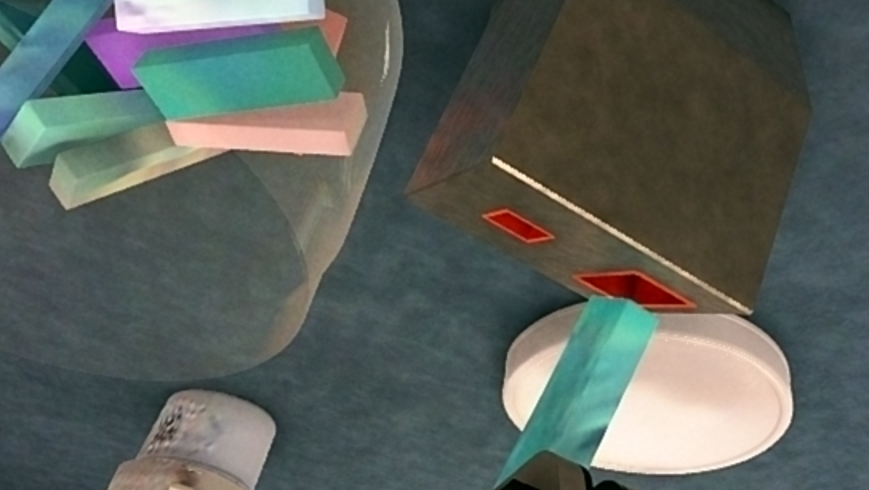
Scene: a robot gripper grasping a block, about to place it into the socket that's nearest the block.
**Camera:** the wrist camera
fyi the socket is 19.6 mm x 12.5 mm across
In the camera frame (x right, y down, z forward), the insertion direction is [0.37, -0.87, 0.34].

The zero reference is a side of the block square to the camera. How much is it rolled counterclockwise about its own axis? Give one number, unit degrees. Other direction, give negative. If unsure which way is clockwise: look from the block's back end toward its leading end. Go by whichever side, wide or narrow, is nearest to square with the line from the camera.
-28
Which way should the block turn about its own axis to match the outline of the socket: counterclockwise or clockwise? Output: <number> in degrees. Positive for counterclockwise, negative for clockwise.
-3
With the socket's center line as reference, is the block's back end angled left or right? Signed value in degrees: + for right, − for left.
-6
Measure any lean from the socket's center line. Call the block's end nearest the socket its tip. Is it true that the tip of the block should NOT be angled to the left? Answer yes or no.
no
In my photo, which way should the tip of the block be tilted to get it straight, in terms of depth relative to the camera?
Away from the camera
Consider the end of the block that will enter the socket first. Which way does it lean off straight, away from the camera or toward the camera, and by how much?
Toward the camera, 3°
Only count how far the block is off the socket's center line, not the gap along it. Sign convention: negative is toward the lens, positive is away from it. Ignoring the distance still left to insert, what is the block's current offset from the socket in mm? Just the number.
-2.8
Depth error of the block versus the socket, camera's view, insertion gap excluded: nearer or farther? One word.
nearer
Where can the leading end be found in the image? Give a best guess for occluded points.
(624, 305)
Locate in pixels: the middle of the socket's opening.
(631, 290)
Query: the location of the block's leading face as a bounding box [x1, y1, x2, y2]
[591, 293, 661, 318]
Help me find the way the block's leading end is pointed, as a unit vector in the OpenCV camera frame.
[0.46, -0.84, 0.28]
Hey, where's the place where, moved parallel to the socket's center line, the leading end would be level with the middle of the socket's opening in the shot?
(631, 286)
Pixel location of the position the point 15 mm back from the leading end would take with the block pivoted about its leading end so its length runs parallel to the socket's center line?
(596, 384)
